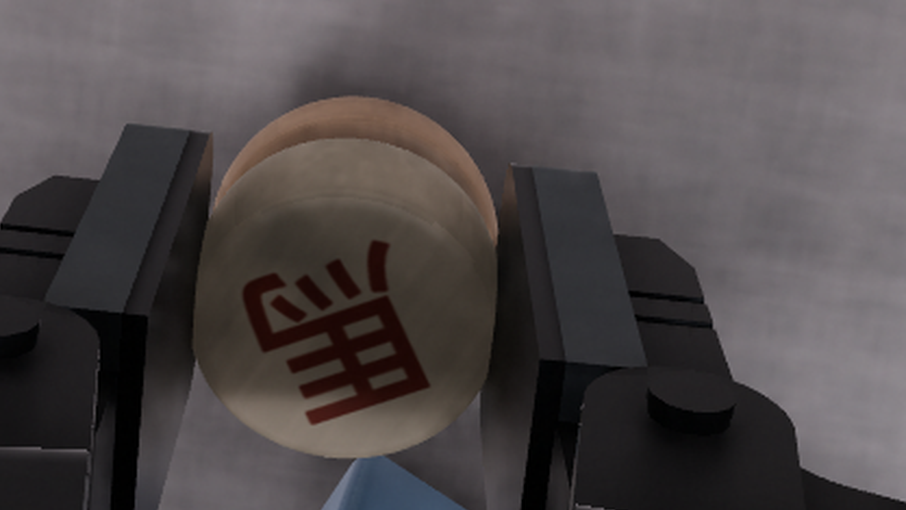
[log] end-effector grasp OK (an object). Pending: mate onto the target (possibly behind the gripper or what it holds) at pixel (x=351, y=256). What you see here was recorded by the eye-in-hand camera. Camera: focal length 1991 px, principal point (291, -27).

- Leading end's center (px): (348, 265)
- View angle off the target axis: 15 deg
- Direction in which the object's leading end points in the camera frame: [0.08, -0.36, 0.93]

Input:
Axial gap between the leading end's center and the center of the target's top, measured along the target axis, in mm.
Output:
Can't tell exactly when looking along the axis: roughly 0 to 10 mm. A side view would help.
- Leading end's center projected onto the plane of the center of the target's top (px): (350, 250)

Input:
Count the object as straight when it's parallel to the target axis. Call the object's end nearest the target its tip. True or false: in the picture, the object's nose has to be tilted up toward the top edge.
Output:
False
